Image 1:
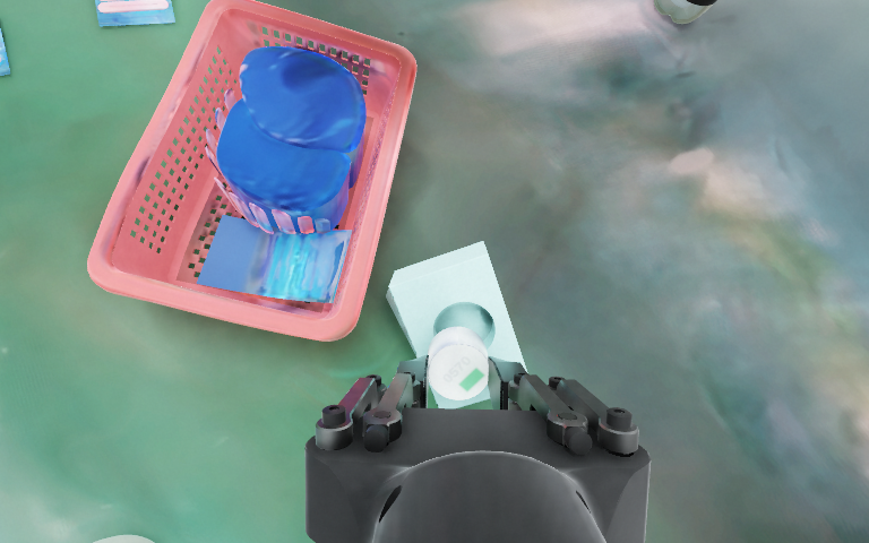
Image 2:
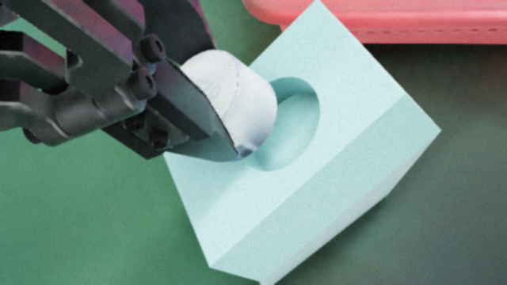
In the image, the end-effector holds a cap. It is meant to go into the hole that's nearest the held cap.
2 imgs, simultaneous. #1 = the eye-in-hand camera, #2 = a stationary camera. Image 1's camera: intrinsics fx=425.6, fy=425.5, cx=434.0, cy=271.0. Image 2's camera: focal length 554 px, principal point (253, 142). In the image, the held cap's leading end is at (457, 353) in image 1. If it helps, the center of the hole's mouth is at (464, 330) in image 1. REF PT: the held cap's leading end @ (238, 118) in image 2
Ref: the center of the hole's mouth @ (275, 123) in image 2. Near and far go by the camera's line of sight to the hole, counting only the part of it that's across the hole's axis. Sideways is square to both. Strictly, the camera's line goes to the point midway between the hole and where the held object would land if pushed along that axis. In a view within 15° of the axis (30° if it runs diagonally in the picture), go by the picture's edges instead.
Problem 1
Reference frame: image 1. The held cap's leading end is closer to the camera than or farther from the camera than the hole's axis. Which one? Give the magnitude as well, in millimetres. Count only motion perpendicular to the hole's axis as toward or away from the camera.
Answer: 10.1 mm farther
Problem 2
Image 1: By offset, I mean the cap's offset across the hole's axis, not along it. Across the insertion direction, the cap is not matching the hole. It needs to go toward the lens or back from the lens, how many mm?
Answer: Toward the lens, 10.1 mm.
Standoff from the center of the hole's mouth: 6.9 mm
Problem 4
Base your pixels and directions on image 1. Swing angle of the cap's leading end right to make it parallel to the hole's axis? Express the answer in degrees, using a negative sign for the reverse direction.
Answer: 1
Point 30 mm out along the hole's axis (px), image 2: (218, 85)
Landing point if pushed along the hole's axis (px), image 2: (250, 126)
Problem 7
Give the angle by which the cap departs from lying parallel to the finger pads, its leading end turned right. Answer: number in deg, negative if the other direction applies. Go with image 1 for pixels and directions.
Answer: 1
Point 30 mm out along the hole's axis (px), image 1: (466, 357)
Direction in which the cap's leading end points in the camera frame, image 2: [0.56, 0.36, 0.75]
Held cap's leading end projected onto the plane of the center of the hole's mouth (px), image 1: (456, 347)
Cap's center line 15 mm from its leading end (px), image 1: (458, 366)
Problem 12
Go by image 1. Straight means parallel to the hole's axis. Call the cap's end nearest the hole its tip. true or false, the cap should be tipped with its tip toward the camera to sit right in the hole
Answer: true
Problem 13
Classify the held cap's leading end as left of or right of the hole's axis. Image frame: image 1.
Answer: Left
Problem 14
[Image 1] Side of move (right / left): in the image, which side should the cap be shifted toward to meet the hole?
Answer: Right
